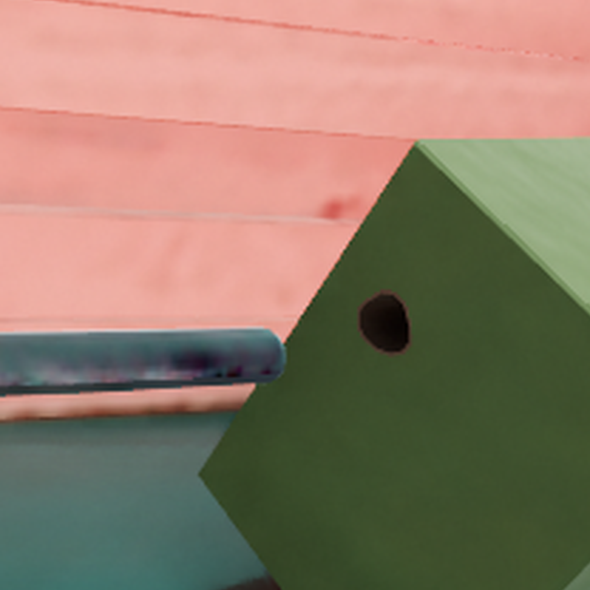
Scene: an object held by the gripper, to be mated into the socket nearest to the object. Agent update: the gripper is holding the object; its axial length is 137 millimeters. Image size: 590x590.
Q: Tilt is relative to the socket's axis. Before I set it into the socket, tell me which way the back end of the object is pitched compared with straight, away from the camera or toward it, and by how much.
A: Away from the camera by 10°

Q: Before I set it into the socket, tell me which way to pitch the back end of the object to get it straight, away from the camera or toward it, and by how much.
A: Toward the camera by 10°

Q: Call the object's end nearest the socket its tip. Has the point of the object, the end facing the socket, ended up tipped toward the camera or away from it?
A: Toward the camera

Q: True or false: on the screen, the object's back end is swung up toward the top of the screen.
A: True

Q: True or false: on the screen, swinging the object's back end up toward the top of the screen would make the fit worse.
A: True

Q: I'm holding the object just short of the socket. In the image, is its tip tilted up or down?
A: Down

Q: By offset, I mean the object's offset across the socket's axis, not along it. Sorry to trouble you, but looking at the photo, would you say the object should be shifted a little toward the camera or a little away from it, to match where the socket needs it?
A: away
